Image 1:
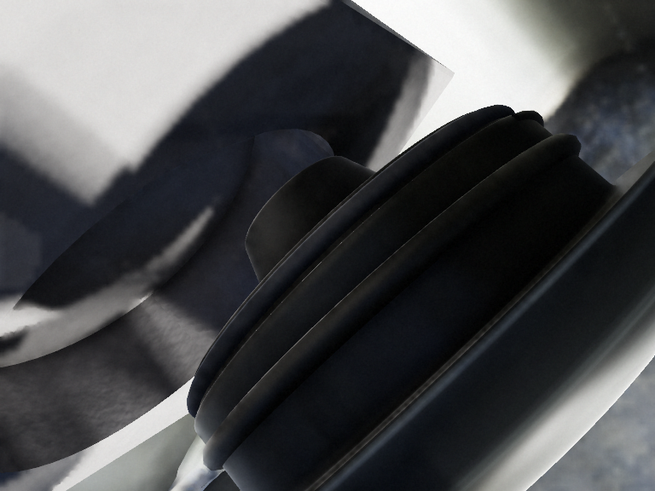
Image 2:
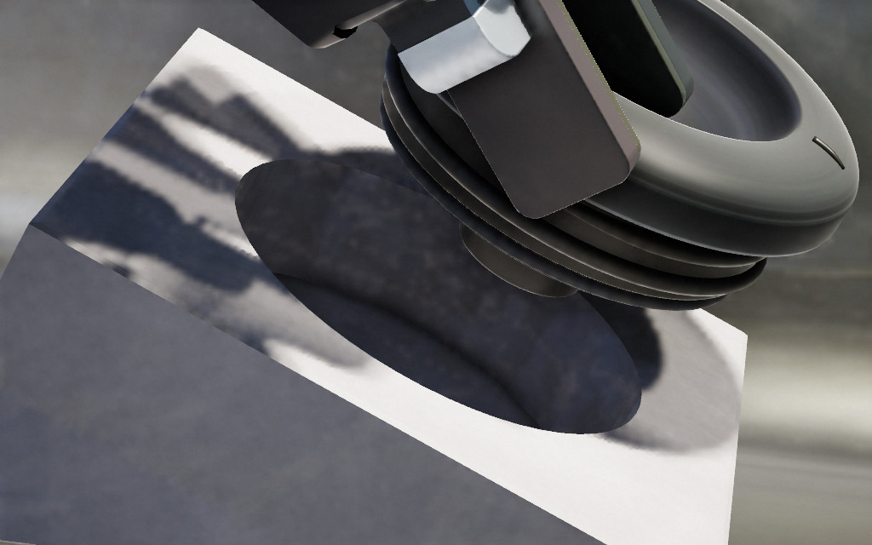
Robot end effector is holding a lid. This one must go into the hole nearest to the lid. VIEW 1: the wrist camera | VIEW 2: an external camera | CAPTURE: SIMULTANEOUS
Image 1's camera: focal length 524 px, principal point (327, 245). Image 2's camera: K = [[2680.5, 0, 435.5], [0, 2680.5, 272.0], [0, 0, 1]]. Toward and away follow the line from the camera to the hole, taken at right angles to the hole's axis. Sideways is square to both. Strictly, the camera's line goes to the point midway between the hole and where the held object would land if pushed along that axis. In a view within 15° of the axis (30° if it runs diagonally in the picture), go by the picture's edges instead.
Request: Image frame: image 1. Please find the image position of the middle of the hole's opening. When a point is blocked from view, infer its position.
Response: (189, 304)

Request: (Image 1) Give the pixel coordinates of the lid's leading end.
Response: (296, 205)

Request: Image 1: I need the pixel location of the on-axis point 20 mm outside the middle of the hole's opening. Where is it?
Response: (265, 381)

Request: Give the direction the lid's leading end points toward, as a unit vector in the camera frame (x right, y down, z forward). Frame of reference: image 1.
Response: [-0.67, -0.70, 0.24]

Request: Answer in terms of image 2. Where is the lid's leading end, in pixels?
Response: (519, 256)

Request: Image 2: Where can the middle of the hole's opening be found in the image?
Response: (441, 290)

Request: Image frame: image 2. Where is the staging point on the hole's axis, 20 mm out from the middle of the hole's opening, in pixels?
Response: (497, 194)

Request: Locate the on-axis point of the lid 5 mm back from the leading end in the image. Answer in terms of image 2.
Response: (531, 234)

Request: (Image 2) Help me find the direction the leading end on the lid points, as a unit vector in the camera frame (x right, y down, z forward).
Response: [-0.44, 0.78, 0.45]

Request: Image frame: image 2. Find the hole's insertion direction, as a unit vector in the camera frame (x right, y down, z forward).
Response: [-0.47, 0.80, 0.37]

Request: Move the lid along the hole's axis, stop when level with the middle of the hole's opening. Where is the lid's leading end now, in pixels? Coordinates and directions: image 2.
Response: (510, 270)

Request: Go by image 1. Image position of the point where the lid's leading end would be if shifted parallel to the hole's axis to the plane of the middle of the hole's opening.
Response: (284, 195)

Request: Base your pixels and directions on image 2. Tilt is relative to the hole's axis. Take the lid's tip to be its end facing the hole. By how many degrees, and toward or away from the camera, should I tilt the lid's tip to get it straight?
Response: 5 degrees, toward the camera.

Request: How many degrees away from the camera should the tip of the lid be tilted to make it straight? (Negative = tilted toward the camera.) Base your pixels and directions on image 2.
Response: -5°

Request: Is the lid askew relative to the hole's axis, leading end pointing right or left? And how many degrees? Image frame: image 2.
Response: 1 degree right

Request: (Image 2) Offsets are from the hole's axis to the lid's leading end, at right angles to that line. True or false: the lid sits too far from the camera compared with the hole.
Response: True

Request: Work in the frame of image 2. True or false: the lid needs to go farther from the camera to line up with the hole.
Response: False
